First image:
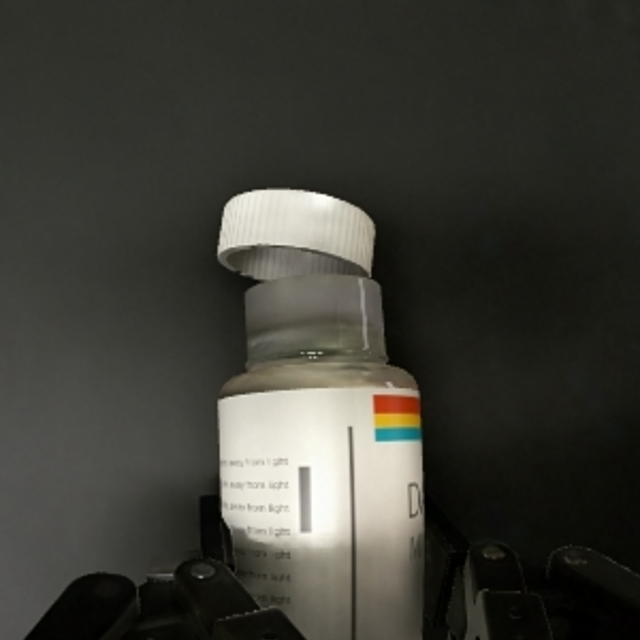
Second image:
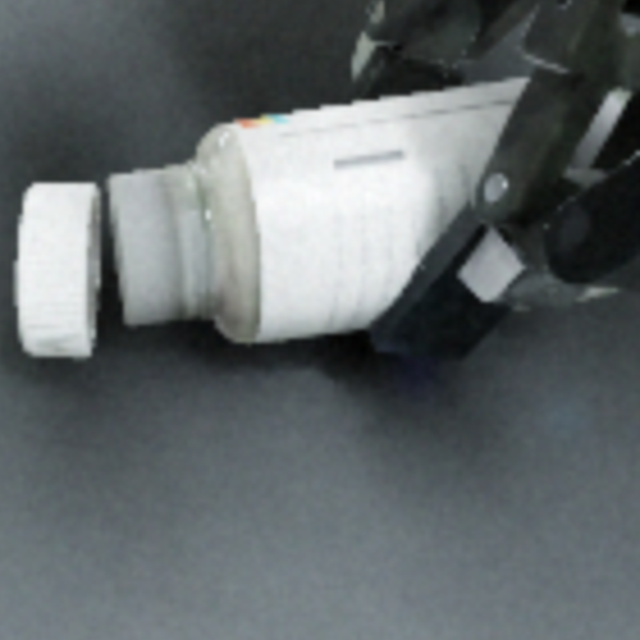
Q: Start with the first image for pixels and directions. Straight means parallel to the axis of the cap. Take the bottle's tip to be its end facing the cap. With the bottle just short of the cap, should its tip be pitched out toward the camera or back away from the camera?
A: Out toward the camera
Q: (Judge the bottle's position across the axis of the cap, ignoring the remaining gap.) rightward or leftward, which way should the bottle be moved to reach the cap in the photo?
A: leftward
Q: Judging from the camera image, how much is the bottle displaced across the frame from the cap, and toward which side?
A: 5.7 mm toward the right
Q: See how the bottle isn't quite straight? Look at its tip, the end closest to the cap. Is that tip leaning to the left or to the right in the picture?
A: Left
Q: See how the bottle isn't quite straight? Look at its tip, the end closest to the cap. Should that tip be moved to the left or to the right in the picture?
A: Right
